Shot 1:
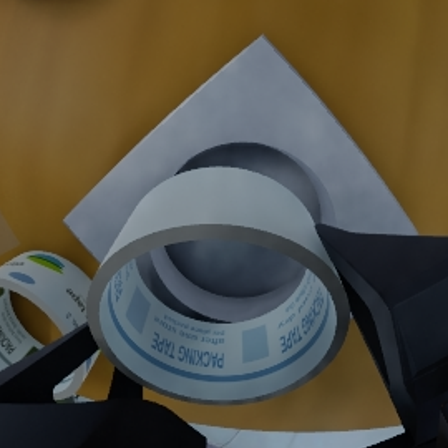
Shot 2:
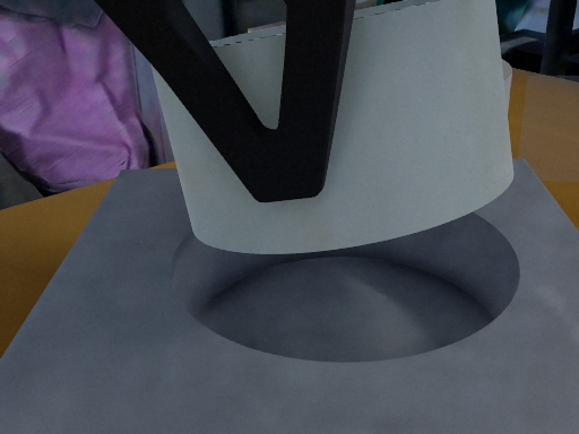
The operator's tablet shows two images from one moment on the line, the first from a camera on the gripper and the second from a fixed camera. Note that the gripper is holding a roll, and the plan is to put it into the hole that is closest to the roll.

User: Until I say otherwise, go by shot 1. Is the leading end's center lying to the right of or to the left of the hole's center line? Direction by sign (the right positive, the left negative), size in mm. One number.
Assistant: -11

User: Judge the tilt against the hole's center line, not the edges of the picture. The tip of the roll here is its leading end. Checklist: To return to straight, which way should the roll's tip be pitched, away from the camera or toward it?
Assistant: The tip should be pitched 13° away from the camera.

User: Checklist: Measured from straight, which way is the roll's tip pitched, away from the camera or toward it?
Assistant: The tip is pitched 13° toward the camera.
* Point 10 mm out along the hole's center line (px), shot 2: (341, 219)
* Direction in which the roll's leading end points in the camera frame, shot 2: [0.20, 0.94, 0.29]
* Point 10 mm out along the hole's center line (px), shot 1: (244, 246)
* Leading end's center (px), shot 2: (347, 192)

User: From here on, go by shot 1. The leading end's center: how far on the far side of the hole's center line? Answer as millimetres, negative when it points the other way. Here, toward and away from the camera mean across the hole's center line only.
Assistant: 6

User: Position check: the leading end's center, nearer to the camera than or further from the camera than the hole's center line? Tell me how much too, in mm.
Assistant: 6 mm further
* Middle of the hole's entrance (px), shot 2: (341, 253)
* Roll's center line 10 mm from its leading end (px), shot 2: (341, 156)
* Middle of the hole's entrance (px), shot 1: (243, 239)
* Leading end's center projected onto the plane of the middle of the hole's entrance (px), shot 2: (348, 232)

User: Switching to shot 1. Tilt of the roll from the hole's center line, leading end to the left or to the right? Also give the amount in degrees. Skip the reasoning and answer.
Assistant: 1 degree right
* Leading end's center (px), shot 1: (220, 261)
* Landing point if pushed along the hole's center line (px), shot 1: (221, 252)
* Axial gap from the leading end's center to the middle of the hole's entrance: 12 mm
